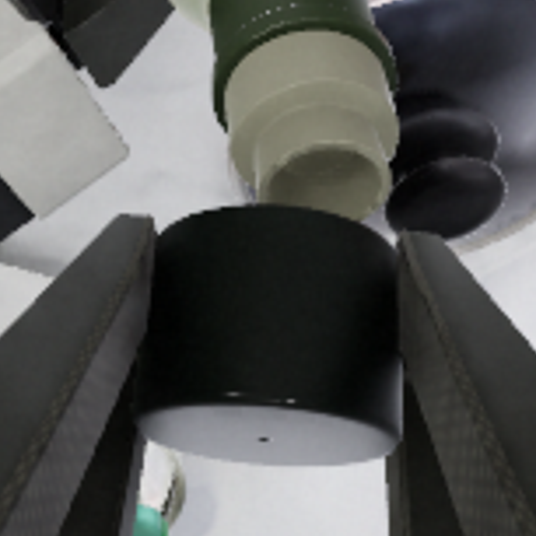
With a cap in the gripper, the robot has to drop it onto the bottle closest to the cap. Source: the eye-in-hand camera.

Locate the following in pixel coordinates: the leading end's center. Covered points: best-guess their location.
(275, 260)

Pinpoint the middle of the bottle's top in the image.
(325, 191)

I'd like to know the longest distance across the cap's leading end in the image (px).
249 px

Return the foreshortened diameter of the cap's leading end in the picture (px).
102 px

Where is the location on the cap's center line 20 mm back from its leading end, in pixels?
(265, 422)

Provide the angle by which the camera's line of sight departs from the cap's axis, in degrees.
66°

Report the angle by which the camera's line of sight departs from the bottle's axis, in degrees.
48°

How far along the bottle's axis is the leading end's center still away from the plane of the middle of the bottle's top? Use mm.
15 mm

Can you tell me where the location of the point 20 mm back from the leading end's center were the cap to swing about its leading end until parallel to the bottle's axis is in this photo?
(298, 404)

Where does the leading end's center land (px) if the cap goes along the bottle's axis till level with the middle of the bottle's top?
(261, 170)

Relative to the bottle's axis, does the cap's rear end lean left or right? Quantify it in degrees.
left, 12°

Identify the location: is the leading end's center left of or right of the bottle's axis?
left

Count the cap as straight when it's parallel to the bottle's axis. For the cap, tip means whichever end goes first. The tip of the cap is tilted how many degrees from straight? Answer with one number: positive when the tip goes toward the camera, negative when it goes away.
+13°

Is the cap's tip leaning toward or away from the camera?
It's leaning toward the camera.

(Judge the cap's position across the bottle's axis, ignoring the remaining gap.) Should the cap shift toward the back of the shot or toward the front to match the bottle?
Toward the back

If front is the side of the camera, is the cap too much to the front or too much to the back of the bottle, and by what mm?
Too much to the front, 7 mm.
